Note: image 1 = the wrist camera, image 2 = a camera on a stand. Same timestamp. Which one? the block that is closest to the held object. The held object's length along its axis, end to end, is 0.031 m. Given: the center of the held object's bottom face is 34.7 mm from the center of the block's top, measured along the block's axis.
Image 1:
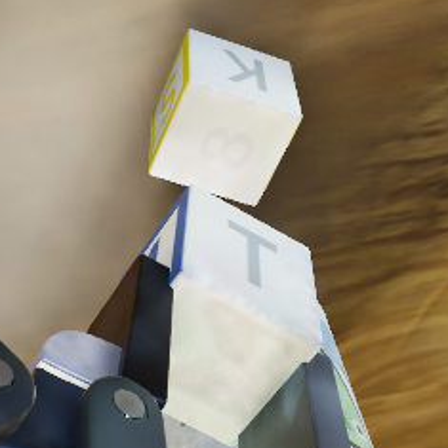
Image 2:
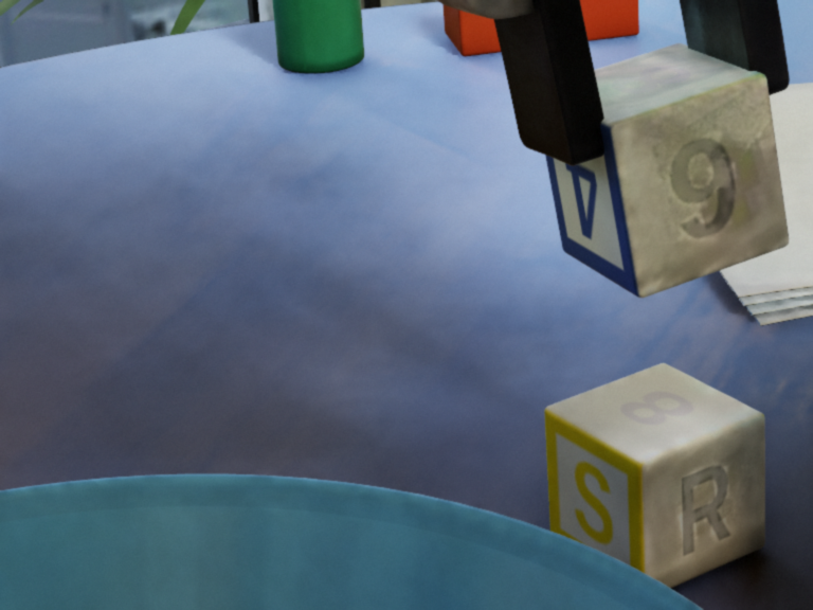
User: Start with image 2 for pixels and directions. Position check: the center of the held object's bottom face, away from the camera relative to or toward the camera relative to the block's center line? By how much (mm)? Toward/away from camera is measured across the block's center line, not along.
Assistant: 7 mm toward

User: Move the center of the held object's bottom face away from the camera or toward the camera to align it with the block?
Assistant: away

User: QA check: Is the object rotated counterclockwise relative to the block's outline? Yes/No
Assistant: No

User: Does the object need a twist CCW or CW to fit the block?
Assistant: It needs a 10° twist CCW.

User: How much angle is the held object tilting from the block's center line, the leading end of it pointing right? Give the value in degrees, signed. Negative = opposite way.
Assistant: 7

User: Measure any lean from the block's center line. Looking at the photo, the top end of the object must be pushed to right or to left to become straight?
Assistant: right

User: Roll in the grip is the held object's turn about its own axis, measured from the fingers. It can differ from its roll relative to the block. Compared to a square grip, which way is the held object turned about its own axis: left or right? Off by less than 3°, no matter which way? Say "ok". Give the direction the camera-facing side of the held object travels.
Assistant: ok

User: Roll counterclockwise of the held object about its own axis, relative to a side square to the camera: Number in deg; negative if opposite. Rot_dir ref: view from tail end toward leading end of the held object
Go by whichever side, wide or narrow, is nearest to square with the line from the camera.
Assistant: 26
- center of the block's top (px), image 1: [224, 146]
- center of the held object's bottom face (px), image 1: [213, 264]
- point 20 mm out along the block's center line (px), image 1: [228, 196]
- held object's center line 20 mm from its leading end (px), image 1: [211, 324]
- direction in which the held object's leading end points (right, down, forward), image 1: [0.05, -0.40, 0.92]
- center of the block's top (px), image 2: [653, 409]
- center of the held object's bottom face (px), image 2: [674, 250]
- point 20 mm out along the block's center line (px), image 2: [650, 310]
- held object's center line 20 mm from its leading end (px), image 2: [657, 142]
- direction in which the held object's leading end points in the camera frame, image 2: [0.19, 0.90, 0.38]
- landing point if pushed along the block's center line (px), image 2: [677, 426]
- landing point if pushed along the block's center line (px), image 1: [207, 171]
